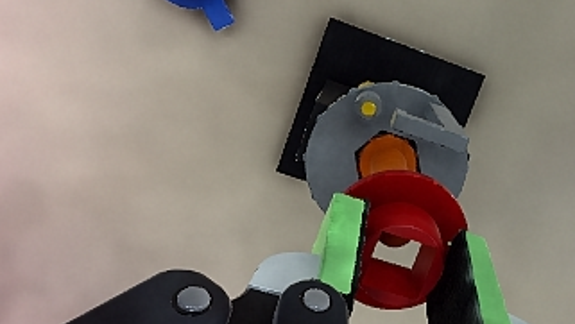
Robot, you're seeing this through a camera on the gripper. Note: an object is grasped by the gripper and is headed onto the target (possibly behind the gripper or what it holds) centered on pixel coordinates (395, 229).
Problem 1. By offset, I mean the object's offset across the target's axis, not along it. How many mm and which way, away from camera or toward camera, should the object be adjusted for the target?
2 mm toward the camera.
